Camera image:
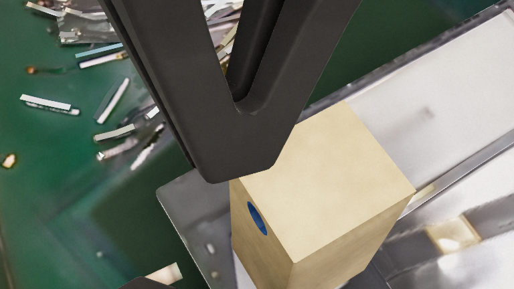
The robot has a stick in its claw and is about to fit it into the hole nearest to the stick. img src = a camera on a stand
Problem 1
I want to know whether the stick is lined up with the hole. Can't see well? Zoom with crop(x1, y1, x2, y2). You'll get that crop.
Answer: crop(120, 109, 300, 289)
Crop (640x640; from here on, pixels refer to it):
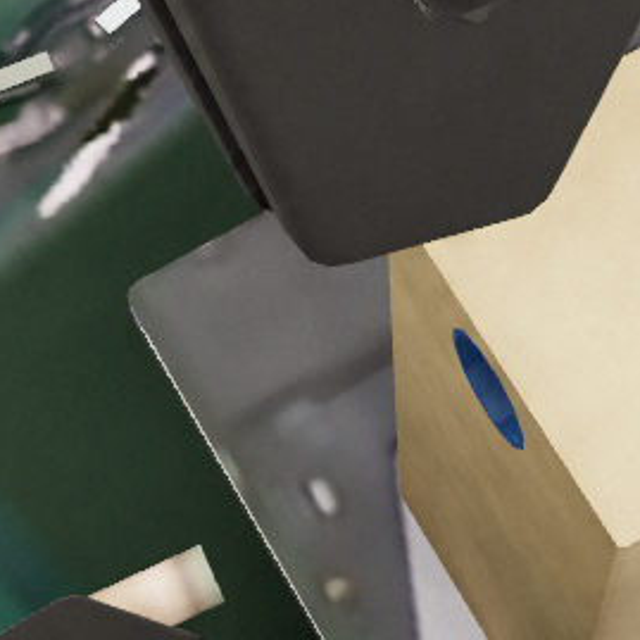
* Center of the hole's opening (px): [487, 388]
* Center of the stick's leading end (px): [212, 573]
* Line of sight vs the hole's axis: 78 degrees
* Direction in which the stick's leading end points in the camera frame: [0.90, -0.39, 0.18]
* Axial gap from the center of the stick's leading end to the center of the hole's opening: 26 mm
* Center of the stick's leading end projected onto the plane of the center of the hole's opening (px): [496, 412]

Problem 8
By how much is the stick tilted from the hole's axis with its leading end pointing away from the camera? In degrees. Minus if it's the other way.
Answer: -4

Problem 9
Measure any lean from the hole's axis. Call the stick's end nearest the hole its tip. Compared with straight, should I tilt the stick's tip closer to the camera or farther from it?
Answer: Farther from the camera.

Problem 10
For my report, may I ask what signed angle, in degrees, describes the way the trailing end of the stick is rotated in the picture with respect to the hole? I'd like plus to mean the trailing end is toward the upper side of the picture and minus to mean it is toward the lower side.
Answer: +4°

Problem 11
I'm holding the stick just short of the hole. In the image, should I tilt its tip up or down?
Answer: Up

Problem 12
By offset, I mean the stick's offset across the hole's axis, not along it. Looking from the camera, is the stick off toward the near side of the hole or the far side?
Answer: Far side

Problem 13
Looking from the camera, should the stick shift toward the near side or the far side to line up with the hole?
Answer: Near side
